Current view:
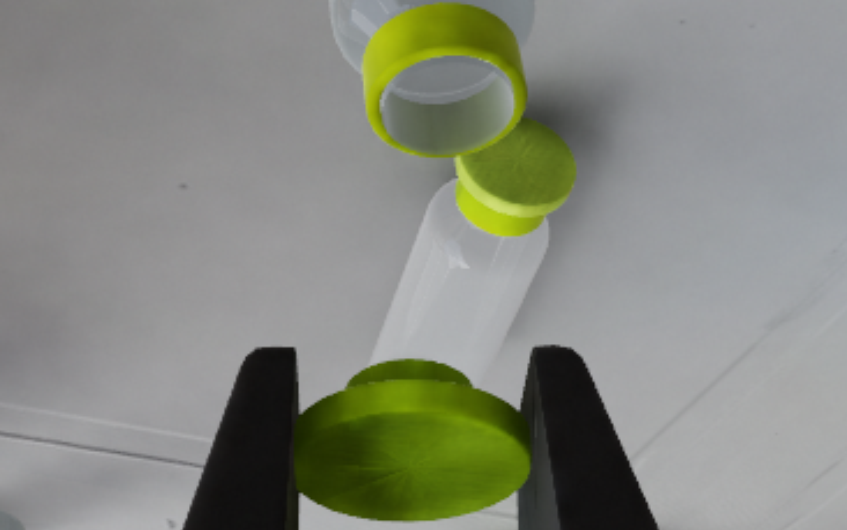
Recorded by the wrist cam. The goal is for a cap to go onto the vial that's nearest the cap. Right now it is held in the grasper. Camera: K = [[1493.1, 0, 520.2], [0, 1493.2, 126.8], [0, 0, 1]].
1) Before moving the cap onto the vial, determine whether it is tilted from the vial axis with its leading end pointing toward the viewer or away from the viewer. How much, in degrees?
4° toward
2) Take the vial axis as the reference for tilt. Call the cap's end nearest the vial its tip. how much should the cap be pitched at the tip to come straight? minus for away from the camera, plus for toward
-4°
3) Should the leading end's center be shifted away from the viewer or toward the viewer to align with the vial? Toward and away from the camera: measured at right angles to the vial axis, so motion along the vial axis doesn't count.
away
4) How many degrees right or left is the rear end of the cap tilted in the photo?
6° left.
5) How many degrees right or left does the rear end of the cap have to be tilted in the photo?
6° right.
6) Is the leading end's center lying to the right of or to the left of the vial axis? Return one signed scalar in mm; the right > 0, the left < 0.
-6
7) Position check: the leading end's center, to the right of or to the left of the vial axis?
left
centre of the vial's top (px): (448, 106)
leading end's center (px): (409, 390)
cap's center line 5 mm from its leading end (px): (410, 452)
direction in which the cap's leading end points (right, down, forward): [-0.05, -0.78, 0.62]
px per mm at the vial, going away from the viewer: 7.9
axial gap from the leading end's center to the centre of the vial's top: 29 mm
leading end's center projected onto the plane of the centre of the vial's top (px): (377, 110)
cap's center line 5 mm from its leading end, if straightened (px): (416, 449)
